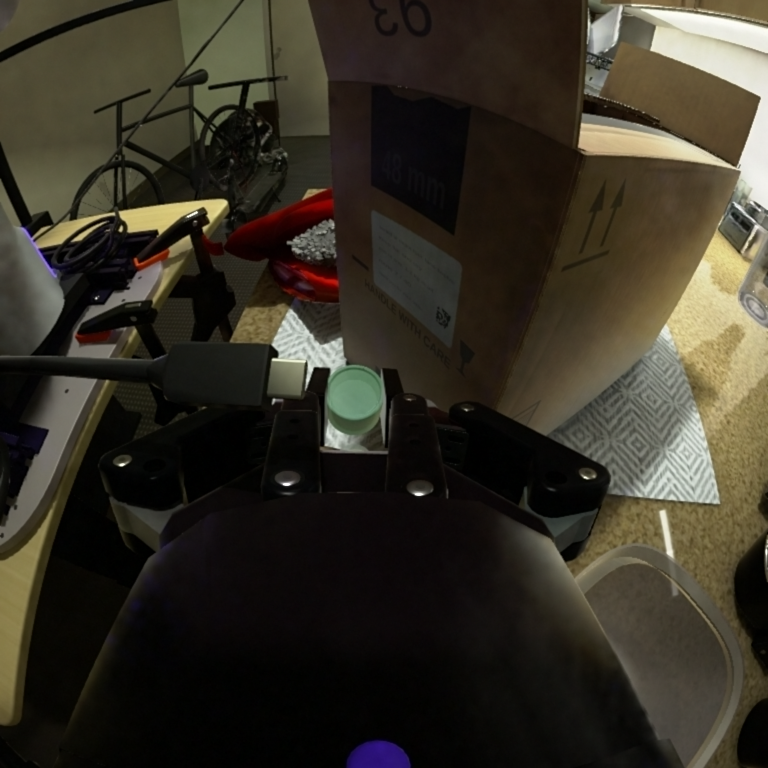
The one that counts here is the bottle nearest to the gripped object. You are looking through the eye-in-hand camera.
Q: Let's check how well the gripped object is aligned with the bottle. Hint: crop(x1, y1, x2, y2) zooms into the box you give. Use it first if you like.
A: crop(260, 380, 430, 550)
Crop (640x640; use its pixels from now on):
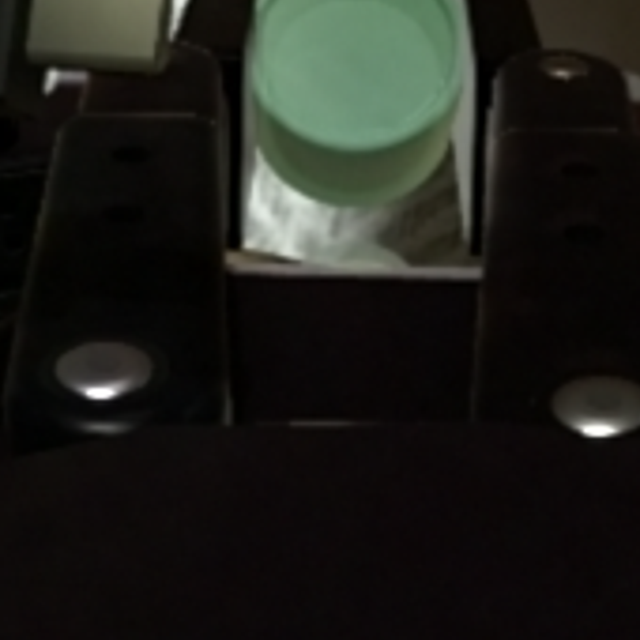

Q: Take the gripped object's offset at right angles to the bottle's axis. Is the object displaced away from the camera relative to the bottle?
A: Yes

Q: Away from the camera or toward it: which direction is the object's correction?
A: Toward the camera.

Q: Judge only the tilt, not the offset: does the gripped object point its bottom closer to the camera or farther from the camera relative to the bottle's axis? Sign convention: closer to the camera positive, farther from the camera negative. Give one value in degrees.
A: -12

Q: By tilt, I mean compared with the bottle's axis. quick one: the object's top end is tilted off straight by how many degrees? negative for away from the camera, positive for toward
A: +12°

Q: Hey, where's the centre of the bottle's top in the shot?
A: [352, 301]

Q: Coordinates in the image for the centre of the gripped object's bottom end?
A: [351, 113]

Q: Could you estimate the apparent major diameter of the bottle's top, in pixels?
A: 139

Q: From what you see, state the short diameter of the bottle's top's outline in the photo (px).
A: 123

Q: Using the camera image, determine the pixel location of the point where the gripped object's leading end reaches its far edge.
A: [346, 21]

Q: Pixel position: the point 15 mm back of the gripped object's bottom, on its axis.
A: [355, 63]

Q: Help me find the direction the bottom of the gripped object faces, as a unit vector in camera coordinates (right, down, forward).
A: [-0.10, 0.43, 0.90]

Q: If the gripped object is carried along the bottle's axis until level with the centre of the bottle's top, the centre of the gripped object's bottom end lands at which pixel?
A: [360, 248]
